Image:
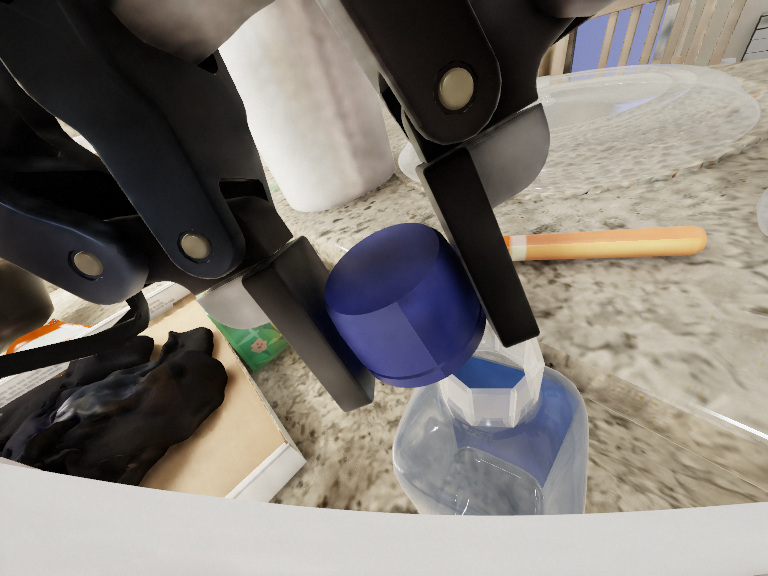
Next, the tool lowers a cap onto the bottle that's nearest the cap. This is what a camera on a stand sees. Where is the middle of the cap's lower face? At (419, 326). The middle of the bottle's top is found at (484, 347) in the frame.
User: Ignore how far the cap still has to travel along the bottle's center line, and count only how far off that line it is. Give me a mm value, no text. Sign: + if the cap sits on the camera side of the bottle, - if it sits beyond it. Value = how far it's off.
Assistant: -2
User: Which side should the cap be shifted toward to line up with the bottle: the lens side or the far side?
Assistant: the lens side
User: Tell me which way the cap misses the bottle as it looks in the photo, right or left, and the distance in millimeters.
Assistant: Left, 15 millimeters
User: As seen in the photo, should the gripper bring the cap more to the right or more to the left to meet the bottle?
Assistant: It should bring it more to the right.
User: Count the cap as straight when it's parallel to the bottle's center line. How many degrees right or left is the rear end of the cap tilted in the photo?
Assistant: 12° left.
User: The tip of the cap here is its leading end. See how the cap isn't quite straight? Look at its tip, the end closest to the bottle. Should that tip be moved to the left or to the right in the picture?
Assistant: Left
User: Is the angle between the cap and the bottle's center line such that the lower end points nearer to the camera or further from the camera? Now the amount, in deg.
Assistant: Further, 2 degrees
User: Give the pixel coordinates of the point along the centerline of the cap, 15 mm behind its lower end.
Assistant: (392, 286)
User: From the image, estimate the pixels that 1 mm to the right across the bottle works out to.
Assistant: 4.2
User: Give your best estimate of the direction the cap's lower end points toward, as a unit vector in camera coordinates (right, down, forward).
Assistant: [0.46, 0.66, 0.60]
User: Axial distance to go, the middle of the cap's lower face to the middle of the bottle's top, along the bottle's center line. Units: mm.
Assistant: 9 mm
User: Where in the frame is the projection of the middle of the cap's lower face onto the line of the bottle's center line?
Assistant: (483, 324)
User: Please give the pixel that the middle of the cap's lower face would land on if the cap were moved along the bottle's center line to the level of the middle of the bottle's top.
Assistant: (425, 348)
